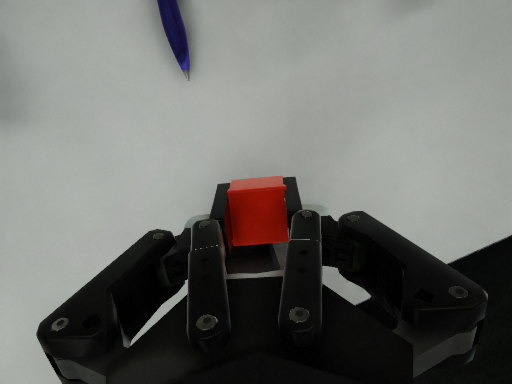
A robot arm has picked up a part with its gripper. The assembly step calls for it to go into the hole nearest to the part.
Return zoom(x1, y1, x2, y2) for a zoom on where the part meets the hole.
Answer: zoom(160, 120, 370, 330)
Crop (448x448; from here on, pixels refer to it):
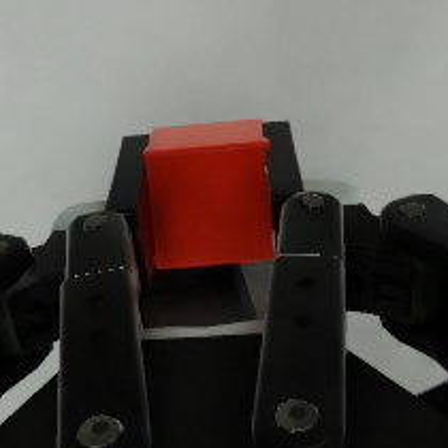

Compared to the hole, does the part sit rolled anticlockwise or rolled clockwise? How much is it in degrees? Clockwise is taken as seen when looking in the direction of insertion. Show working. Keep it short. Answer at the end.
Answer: Across its leading end, its midline runs from (159,250) to (276,240)
Matched to the hole, that would run from (159,254) to (274,237)
So it's rolled about 10° clockwise
Final answer: 10° clockwise

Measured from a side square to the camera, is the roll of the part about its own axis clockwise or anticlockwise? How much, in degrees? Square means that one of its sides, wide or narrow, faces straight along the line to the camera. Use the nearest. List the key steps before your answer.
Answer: Across its leading end, its midline runs from (159,250) to (276,240)
Square to the camera, that would run from (159,251) to (276,239)
So it's rolled about 2° clockwise
Final answer: 2° clockwise

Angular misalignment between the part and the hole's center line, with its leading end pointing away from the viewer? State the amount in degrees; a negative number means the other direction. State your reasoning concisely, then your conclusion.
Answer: If it were straight, the part would be seen about 51° from end-on
It's seen about 70° from end-on
Its rear end leans 70 - 51 = 19° away from the viewer, so its leading end points toward the viewer
Final answer: -19

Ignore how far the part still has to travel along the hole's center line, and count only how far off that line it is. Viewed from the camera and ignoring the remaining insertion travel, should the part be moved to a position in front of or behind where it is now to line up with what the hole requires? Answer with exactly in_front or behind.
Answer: behind

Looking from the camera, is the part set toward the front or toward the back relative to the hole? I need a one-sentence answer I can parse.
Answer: It is set toward the front.

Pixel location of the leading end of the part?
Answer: (217,245)

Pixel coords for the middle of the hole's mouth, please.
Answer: (179,287)

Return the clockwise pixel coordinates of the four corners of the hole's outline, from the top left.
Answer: (110,259), (230,236), (258,318), (120,346)

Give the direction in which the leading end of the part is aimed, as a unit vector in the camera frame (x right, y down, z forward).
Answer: [0.10, 0.97, 0.22]

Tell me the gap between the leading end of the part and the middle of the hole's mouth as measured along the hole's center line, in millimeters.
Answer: 19.1

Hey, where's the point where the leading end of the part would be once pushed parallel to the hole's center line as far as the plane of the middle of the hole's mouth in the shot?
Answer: (223,301)
